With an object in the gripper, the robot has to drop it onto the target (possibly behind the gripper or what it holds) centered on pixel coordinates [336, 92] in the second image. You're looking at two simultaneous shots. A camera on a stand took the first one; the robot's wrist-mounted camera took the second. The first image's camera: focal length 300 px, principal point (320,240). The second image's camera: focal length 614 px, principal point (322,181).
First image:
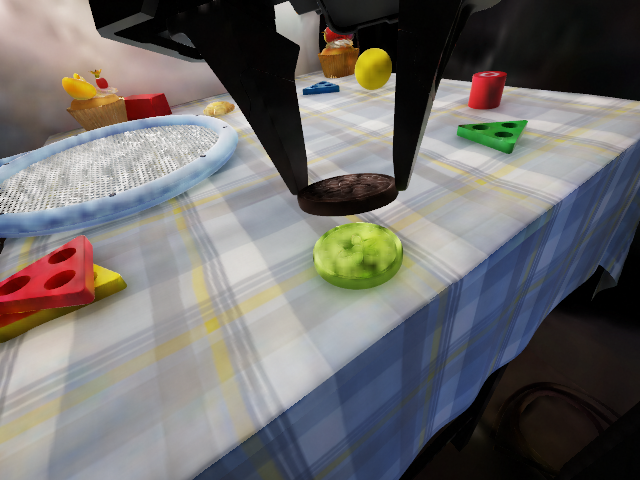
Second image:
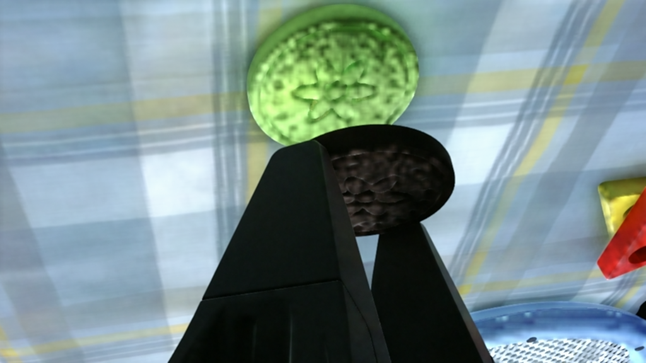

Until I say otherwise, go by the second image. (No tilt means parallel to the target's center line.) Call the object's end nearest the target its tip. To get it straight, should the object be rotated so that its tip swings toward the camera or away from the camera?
Away from the camera
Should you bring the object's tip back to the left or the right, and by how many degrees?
The left, 7.2°
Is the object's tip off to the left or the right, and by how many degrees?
The right, 7.2°
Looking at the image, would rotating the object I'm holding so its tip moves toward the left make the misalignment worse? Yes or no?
No
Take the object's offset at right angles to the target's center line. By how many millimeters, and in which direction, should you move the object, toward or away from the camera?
4 mm toward the camera
